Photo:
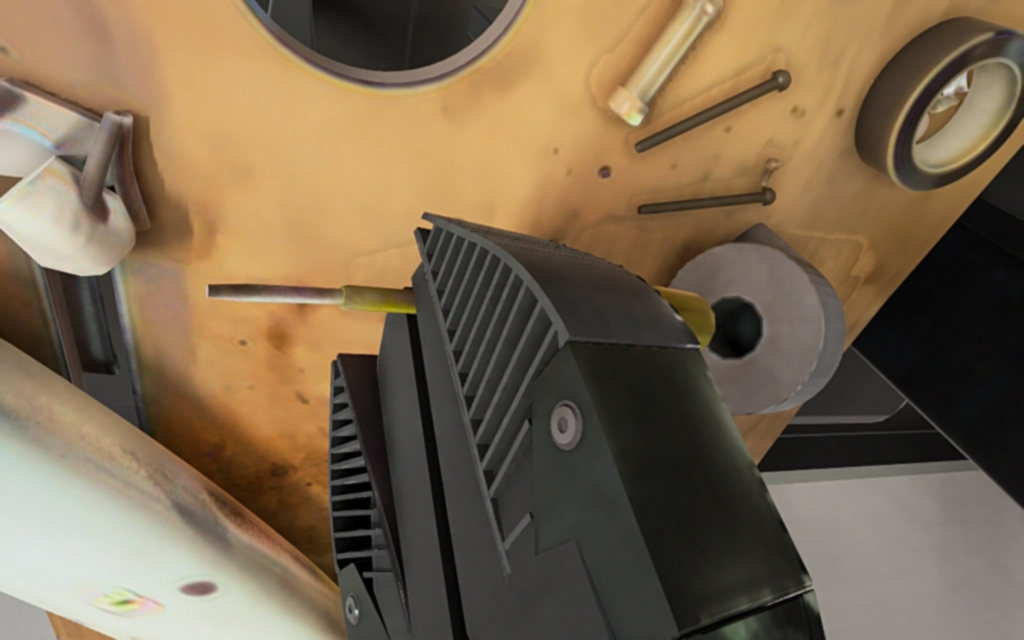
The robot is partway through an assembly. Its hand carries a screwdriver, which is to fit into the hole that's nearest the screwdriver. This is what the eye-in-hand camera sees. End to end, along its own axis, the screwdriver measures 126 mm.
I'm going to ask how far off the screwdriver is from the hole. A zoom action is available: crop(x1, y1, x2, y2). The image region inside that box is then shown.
crop(660, 220, 940, 500)
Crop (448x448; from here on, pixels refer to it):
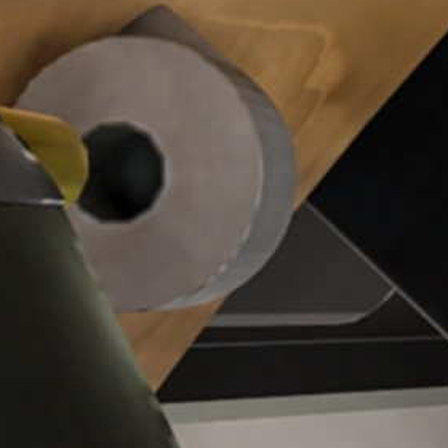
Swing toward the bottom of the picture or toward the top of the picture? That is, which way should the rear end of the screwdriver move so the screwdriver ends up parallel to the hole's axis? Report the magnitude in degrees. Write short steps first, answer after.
Leading end at x=49, y=166
10 mm back along its center line: x=13, y=163
If it were straight, that would be at x=19, y=163
The difference has a component of 1.4 px toward the bottom of the picture
At about 5.8 px/mm, that's 1.4 / 5.8 = 0.2 mm
Its rear end leans asin(0.2 / 10) = 1° that way, so its leading end points toward the top of the picture
So: 1° up
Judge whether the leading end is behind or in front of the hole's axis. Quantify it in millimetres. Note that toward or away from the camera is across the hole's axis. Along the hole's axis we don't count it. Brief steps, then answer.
Leading end at x=49, y=166, hole at x=113, y=173
Gap along the axis ≈ 46.9 mm
Pushed straight in, it lands at x=160, y=179
Its miss has a component of 46.9 px toward the viewer
Scale that way ≈ 4.49 px/mm
Offset = 46.9 / 4.49 = 10.4 mm
So: 10.4 mm in front
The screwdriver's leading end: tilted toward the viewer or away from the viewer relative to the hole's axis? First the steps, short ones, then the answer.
If it were straight, the screwdriver would be seen about 29° from end-on
It's seen about 36° from end-on
Its rear end leans 36 - 29 = 7° away from the viewer, so its leading end points toward the viewer
So: toward
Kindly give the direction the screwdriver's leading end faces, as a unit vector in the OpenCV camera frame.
[0.79, 0.05, 0.61]
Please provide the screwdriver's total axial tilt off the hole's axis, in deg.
7
